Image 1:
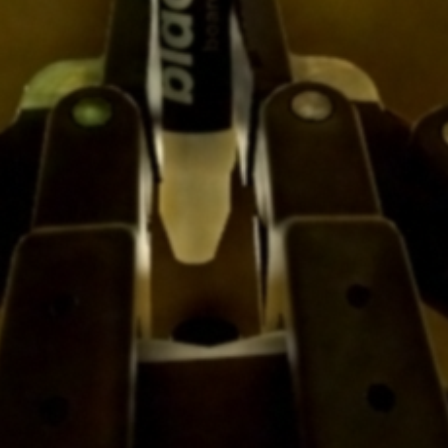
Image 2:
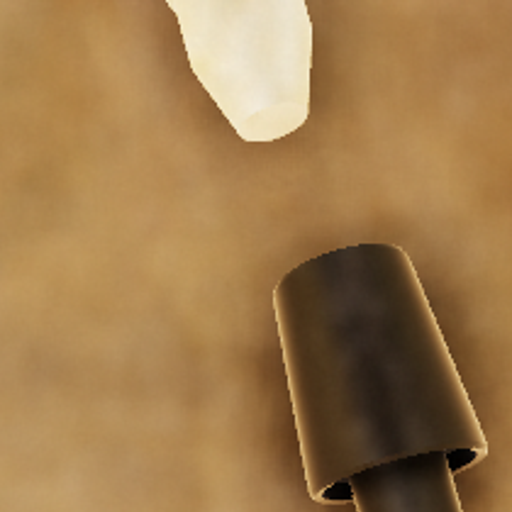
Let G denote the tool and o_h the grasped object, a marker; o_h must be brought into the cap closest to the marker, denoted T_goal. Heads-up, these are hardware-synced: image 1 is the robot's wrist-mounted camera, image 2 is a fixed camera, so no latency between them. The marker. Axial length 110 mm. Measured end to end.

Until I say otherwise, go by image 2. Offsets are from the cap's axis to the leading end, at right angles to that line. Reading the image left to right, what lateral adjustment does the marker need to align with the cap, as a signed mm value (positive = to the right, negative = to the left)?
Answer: +2.2 mm
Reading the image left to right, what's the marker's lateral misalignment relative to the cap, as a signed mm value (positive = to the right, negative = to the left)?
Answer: -2.2 mm
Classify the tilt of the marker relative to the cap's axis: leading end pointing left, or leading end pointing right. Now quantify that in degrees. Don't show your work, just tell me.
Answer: 0°
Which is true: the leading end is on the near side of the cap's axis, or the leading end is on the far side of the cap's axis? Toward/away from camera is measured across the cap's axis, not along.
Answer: Near side
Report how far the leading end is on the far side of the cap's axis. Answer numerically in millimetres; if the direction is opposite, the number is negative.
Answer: -2.1
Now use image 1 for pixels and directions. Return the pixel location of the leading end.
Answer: (194, 255)
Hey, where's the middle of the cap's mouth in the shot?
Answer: (205, 335)
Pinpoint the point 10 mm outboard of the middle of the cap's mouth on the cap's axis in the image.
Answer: (205, 292)
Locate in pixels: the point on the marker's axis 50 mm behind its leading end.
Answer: (194, 16)
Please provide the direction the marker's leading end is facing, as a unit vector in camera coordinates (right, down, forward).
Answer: [-0.01, 0.98, 0.18]
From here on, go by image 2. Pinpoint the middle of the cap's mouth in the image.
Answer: (339, 276)
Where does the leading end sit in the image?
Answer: (273, 122)
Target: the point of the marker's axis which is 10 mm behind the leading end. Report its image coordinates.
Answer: (251, 47)
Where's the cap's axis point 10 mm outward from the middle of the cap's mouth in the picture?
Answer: (316, 197)
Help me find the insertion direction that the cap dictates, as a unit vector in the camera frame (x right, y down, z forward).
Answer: [0.21, 0.94, -0.28]
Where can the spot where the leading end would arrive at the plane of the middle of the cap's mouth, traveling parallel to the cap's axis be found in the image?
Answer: (318, 276)
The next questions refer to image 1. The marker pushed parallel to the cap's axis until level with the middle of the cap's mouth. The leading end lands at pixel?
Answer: (194, 340)
